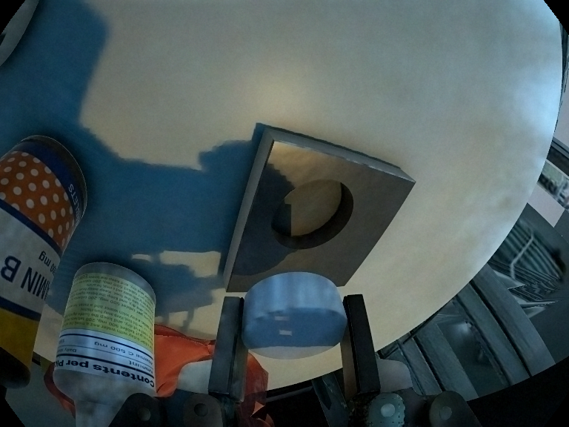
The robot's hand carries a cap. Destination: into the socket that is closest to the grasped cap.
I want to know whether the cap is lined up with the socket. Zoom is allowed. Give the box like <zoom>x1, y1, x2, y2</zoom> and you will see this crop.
<zoom>160, 70, 430, 340</zoom>
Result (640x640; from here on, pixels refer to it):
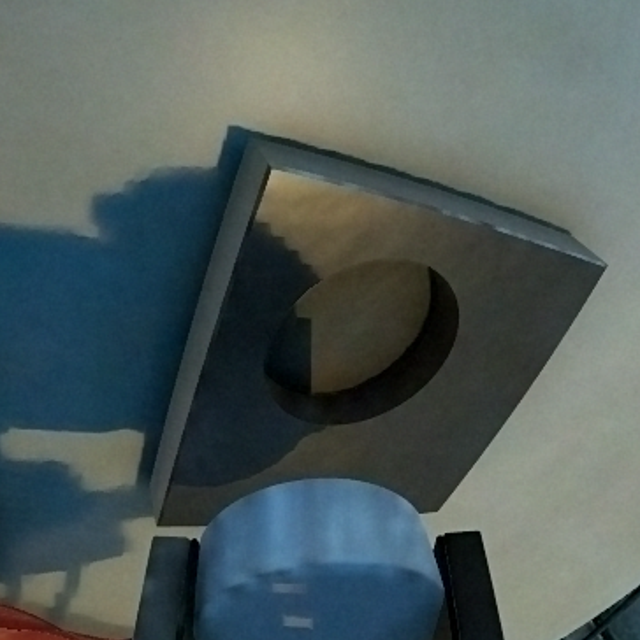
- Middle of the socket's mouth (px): [366, 350]
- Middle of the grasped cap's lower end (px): [313, 558]
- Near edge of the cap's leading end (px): [271, 486]
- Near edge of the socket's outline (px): [340, 270]
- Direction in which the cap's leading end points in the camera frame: [-0.08, -0.50, 0.86]
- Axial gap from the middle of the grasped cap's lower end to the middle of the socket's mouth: 30 mm
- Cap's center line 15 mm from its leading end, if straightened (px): [342, 635]
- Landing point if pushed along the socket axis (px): [267, 432]
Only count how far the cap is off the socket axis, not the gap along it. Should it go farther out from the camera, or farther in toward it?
Farther in toward the camera, 10 mm.
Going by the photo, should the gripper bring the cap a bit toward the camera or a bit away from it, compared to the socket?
A bit toward the camera, 10 mm.
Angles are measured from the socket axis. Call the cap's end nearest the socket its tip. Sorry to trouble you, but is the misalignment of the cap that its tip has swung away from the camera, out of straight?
Yes
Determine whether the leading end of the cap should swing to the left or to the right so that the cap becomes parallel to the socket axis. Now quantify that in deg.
Left, 8.3°
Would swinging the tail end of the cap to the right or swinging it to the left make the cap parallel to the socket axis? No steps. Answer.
Right
